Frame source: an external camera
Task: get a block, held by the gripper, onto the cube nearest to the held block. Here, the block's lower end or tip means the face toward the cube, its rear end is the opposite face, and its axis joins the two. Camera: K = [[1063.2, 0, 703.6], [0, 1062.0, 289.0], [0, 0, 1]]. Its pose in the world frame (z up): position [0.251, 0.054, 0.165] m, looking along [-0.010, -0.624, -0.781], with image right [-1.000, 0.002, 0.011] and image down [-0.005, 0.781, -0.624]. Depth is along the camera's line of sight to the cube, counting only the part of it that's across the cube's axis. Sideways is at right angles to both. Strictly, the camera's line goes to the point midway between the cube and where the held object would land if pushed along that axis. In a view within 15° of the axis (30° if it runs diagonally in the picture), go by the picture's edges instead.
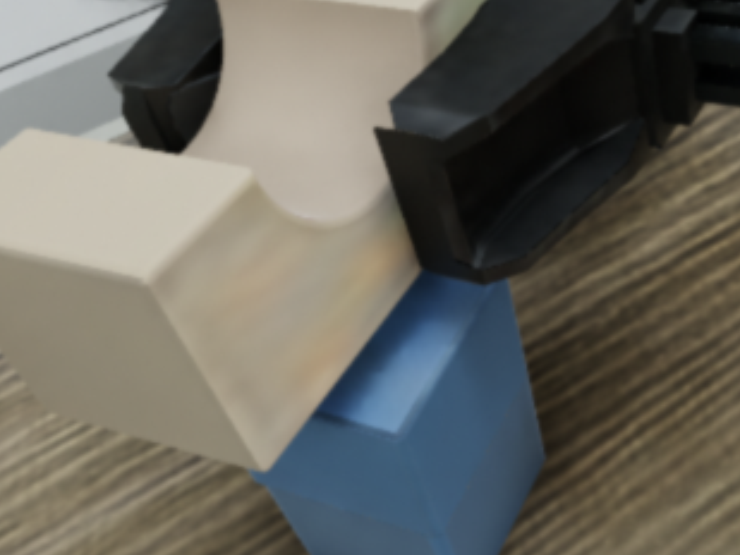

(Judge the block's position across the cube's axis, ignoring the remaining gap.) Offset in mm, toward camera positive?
-6 mm
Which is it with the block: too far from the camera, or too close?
Too far from the camera, 6 mm.
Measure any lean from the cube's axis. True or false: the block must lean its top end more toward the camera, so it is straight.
True
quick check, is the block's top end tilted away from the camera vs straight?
yes
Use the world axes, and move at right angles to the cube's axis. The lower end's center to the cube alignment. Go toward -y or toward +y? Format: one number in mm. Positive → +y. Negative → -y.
4
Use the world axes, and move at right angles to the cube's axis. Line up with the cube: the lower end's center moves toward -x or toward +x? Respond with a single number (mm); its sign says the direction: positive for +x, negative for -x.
-4
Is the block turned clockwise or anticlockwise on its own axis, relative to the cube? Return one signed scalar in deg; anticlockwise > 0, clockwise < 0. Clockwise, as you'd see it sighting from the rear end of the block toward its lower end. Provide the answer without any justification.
-1
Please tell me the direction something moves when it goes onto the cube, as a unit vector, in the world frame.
[0.00, 0.00, -1.00]
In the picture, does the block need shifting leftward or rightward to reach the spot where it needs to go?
It needs shifting rightward.
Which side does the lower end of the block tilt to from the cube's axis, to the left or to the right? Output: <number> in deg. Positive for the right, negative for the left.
1
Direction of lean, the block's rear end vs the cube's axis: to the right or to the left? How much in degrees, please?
Left, 1 degree
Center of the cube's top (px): (352, 316)
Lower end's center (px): (315, 260)
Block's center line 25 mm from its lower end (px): (241, 93)
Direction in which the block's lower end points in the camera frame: [0.08, 0.72, 0.69]
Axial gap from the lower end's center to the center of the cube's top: 6 mm
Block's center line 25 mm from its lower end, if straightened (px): (252, 110)
